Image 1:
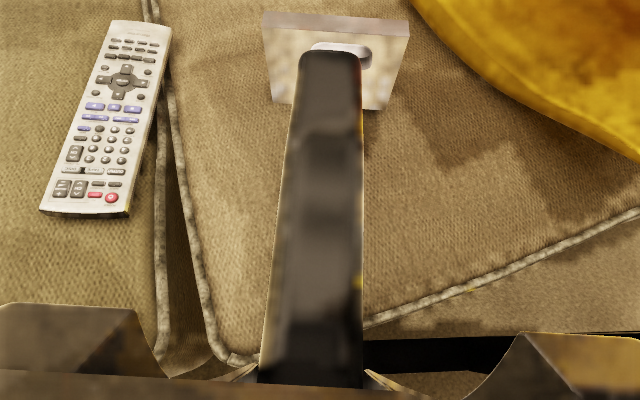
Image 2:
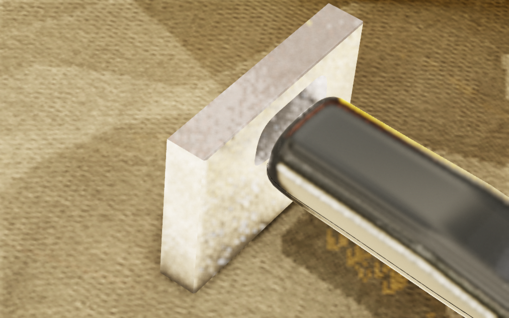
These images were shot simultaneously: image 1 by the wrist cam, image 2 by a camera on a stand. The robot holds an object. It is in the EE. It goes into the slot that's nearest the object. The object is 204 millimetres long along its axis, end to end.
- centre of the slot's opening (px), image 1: [340, 57]
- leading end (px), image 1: [330, 58]
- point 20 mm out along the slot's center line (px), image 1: [339, 78]
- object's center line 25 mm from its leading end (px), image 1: [328, 88]
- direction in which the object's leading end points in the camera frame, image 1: [0.06, -0.93, 0.35]
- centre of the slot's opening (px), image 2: [292, 119]
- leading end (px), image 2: [293, 130]
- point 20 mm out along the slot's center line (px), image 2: [337, 145]
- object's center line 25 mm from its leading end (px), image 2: [351, 167]
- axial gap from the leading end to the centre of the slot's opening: 5.4 mm
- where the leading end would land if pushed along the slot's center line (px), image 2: [281, 123]
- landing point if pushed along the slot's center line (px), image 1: [330, 53]
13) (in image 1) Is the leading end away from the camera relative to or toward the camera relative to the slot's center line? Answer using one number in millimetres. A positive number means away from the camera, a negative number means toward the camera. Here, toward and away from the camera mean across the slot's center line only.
-3.2
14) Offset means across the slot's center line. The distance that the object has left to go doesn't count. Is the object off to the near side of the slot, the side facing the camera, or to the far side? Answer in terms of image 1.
near
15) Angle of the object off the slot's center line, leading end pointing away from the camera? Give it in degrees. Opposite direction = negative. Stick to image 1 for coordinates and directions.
-4.3
